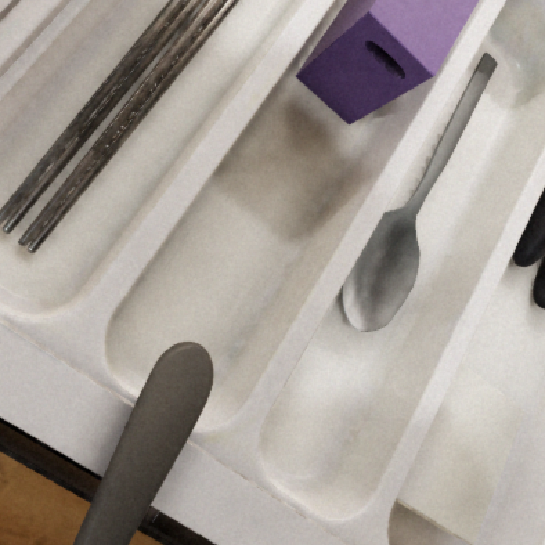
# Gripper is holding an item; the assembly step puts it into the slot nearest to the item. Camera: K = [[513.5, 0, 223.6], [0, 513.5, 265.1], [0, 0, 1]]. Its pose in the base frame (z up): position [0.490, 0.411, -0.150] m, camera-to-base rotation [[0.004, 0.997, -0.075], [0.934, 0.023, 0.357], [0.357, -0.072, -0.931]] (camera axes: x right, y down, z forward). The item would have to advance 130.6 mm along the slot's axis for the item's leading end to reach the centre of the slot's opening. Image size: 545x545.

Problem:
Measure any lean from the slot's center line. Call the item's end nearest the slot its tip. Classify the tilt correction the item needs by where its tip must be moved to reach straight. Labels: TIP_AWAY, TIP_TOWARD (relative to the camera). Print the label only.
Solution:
TIP_TOWARD

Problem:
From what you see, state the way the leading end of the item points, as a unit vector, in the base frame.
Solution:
[-0.81, 0.54, -0.22]

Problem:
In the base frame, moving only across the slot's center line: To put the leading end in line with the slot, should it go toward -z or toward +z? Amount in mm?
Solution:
3 mm -z

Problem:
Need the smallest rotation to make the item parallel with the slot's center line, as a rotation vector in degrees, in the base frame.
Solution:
[7, 11, -1]

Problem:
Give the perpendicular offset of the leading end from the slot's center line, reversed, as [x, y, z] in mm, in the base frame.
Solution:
[1.6, 2.3, -3.0]

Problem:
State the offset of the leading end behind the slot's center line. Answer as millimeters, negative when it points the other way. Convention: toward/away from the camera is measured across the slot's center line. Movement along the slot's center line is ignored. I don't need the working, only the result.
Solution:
-4

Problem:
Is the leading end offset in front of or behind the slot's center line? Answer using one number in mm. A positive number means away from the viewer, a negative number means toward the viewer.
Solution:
-4

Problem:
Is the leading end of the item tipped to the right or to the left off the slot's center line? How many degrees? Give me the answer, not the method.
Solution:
5 deg left

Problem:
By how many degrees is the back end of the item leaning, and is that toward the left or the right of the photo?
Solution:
5°, toward the right.
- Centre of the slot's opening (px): [385, 60]
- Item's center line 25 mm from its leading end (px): [162, 418]
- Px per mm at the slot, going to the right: 2.6
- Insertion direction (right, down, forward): [0.52, -0.81, 0.26]
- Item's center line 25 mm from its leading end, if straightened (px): [155, 416]
